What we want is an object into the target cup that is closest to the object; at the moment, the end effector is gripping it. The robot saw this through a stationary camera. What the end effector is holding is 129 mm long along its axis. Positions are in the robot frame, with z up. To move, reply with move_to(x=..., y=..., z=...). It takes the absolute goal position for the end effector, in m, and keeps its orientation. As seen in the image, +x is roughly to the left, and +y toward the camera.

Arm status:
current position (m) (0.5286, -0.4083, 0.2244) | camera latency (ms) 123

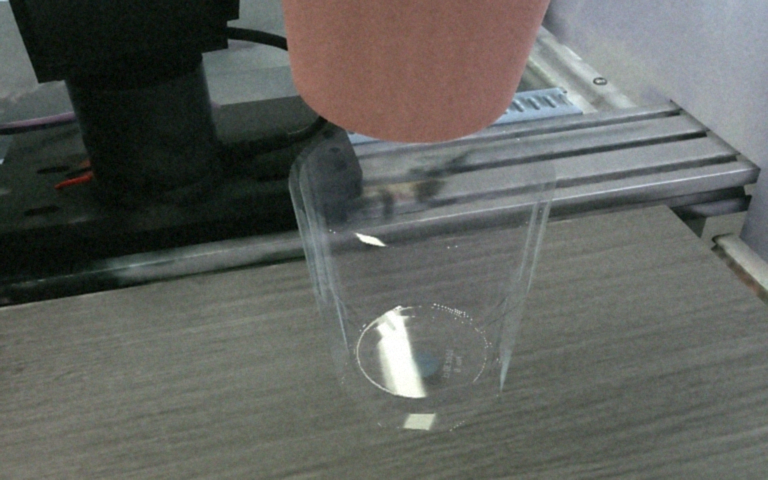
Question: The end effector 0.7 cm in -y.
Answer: move_to(x=0.5286, y=-0.4153, z=0.2244)
